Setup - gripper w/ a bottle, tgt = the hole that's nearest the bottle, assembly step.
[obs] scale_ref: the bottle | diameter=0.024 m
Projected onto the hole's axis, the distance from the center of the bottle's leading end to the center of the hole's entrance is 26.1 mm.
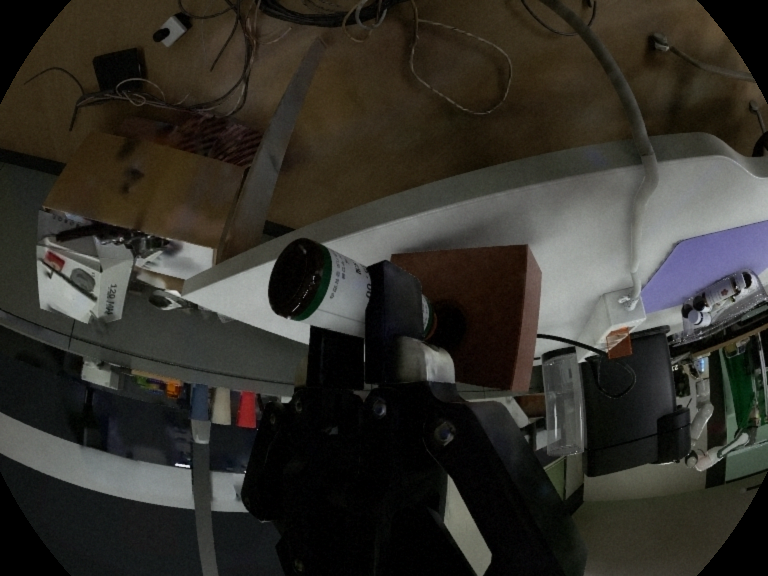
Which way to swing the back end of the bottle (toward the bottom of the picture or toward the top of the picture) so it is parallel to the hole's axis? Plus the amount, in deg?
2° up

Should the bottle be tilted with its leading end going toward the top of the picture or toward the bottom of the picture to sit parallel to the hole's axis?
down

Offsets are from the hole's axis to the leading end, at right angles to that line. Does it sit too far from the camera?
No.

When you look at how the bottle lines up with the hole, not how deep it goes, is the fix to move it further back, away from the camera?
Yes
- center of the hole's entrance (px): [442, 327]
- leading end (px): [421, 323]
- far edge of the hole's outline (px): [423, 319]
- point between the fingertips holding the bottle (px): [365, 284]
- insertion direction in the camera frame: [0.63, 0.31, 0.71]
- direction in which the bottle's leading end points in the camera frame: [0.63, 0.28, 0.72]
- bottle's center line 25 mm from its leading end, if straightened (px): [387, 309]
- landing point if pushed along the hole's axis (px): [447, 334]
